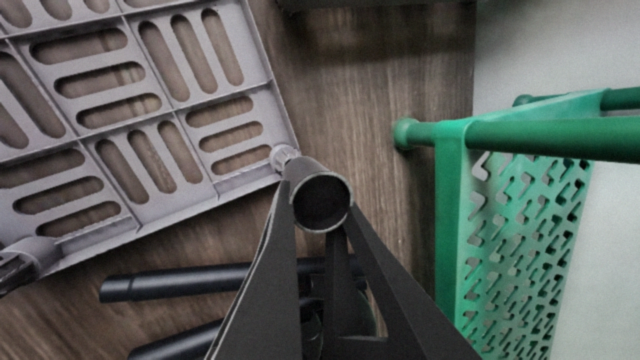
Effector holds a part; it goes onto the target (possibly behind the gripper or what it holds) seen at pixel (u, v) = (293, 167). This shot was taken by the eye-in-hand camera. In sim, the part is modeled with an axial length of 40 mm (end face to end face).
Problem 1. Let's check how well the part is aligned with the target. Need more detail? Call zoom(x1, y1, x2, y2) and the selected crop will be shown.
zoom(250, 130, 350, 230)
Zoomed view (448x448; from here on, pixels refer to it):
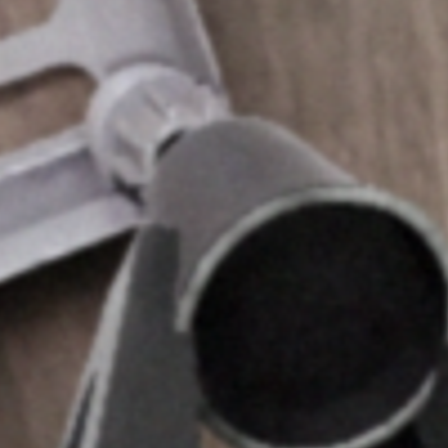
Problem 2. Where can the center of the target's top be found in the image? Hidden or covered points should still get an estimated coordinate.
(192, 166)
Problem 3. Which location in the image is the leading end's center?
(233, 199)
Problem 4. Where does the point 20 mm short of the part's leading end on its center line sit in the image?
(271, 254)
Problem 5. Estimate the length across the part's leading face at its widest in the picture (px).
176
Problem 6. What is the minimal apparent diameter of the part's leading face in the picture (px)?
163
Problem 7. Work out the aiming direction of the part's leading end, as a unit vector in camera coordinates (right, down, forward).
[-0.29, -0.32, 0.90]
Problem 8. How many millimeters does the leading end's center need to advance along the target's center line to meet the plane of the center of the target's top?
Hard to tell at this size: roughly 11 to 27 mm. A closer look would help.
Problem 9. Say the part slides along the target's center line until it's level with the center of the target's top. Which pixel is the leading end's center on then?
(194, 166)
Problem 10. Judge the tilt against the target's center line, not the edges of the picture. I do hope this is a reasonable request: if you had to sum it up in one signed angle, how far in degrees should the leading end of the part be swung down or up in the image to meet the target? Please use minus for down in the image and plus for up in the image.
-6°
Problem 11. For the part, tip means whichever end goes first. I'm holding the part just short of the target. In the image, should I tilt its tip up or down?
Down
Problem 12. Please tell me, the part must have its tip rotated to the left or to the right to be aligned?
To the left.
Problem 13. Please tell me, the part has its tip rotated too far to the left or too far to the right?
Too far to the right.
